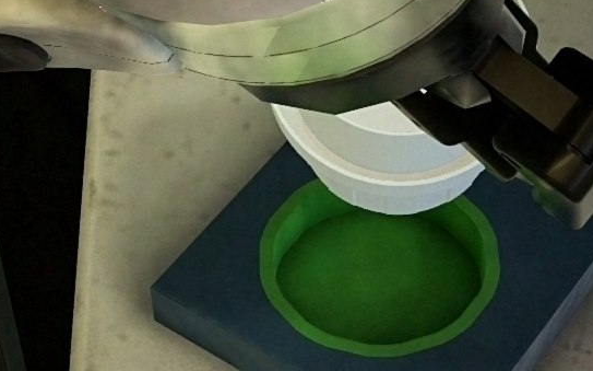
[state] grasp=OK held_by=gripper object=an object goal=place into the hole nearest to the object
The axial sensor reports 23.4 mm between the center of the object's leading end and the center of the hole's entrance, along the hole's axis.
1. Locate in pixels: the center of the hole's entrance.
(378, 257)
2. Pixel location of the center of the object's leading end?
(396, 121)
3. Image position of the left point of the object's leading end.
(296, 118)
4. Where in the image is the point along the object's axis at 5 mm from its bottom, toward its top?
(397, 114)
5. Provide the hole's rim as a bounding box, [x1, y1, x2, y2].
[273, 176, 484, 344]
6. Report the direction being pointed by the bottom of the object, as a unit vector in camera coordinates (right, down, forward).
[0.05, 0.34, 0.94]
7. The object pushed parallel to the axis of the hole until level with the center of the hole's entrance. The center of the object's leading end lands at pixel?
(395, 174)
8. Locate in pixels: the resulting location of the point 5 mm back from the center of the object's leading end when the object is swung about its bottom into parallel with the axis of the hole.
(397, 109)
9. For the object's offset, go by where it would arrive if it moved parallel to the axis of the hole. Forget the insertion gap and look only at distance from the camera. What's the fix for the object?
Move it toward the camera.
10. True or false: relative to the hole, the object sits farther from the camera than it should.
True
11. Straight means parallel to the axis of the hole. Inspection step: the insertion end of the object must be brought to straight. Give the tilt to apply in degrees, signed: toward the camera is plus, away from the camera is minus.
21°
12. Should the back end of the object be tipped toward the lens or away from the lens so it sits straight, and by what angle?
Away from the lens, 21°
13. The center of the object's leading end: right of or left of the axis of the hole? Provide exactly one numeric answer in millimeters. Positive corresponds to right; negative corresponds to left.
4.1
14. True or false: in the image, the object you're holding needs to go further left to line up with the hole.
True
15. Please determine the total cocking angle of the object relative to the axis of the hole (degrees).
21°
